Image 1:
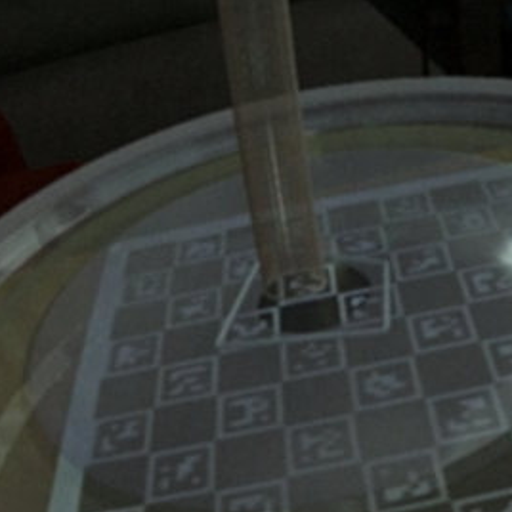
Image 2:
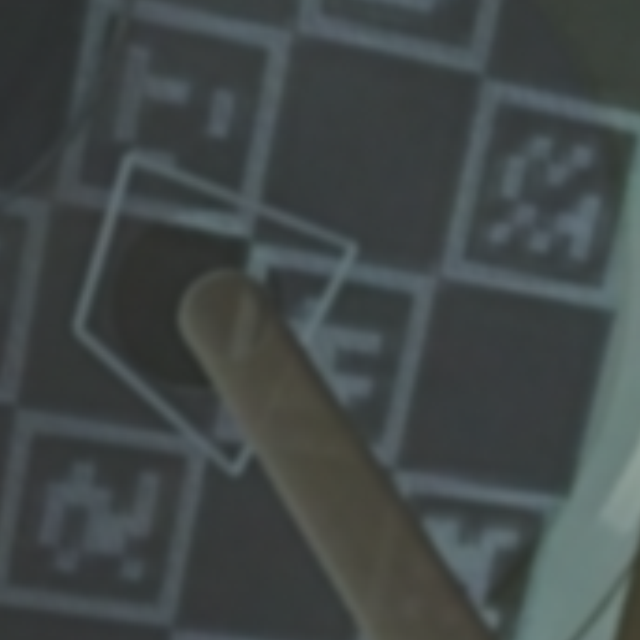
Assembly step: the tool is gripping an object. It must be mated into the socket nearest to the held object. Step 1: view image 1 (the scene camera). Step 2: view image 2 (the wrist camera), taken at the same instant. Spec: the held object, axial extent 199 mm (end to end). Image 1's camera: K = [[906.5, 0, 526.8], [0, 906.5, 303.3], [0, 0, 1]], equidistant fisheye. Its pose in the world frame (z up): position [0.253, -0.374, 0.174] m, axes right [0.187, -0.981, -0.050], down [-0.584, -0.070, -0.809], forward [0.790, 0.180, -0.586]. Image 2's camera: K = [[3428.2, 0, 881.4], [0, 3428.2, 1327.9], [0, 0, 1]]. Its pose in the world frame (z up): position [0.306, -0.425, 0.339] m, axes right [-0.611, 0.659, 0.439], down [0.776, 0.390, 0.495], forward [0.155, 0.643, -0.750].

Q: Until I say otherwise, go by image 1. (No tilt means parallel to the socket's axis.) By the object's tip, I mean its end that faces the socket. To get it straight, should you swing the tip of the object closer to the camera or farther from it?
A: farther

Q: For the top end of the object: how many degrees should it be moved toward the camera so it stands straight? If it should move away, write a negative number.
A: +6°

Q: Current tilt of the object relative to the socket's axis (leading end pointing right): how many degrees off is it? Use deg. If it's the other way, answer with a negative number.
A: -3
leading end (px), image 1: (295, 286)
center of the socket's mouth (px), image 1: (296, 291)
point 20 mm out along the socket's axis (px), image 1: (253, 95)
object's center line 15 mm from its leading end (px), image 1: (270, 133)
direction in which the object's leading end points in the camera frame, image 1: [0.04, 0.87, 0.49]
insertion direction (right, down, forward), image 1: [0.05, 0.81, 0.59]
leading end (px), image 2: (227, 316)
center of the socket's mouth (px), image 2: (223, 314)
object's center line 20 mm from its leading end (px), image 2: (307, 443)
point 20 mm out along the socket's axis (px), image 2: (324, 408)
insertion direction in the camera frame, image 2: [-0.44, -0.50, 0.75]
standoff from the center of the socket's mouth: 0.7 mm
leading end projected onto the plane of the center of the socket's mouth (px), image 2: (223, 312)
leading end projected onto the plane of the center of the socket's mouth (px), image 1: (296, 292)

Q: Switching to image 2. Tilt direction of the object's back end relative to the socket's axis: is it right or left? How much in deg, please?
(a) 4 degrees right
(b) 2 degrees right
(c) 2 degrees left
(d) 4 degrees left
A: d

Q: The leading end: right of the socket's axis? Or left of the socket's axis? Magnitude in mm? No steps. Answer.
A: 0.0 mm
